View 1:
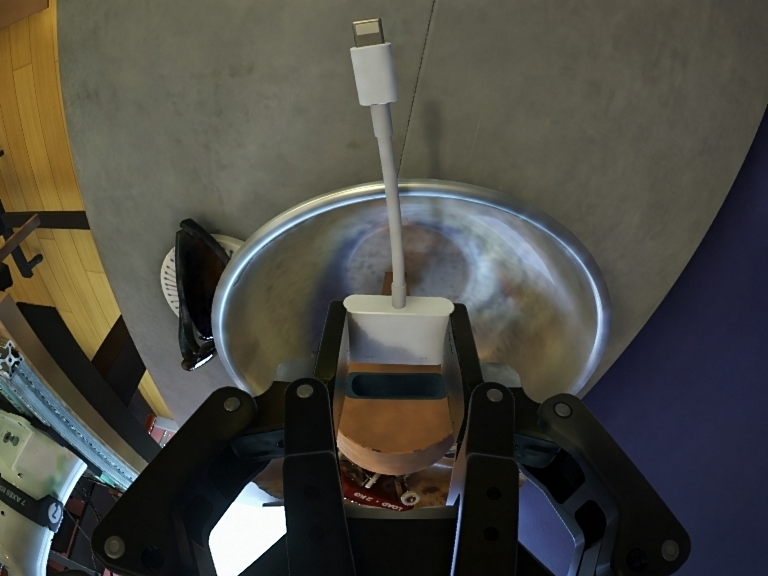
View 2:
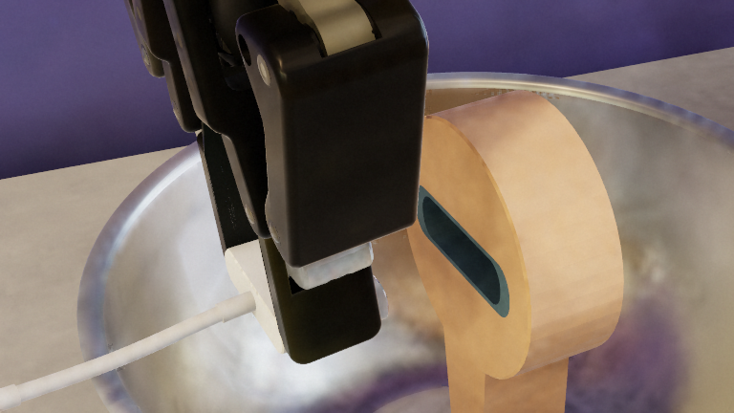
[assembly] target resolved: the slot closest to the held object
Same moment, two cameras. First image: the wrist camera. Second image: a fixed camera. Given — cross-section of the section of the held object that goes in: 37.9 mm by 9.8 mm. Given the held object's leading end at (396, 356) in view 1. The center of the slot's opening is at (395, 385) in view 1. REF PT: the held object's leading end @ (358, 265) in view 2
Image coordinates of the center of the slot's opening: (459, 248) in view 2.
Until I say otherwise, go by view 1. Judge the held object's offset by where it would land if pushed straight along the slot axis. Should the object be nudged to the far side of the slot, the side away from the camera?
Yes
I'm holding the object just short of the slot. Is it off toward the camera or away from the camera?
It's off toward the camera.
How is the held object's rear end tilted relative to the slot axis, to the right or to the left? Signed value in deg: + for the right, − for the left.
+1
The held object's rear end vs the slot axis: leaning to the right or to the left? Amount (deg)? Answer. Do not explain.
Right, 1 deg
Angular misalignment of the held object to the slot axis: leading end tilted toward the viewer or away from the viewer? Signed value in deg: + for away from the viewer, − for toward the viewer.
+1
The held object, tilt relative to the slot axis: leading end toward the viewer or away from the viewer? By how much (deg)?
Away, 1 deg
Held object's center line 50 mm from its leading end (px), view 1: (401, 250)
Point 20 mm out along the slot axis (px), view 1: (396, 358)
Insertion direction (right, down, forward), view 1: [0.00, 0.76, 0.65]
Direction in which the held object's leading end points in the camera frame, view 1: [-0.01, 0.75, 0.66]
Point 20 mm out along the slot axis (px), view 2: (386, 272)
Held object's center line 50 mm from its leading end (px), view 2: (156, 323)
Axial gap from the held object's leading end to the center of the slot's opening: 27.4 mm
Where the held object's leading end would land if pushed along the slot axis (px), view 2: (460, 233)
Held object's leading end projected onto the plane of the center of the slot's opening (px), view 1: (394, 394)
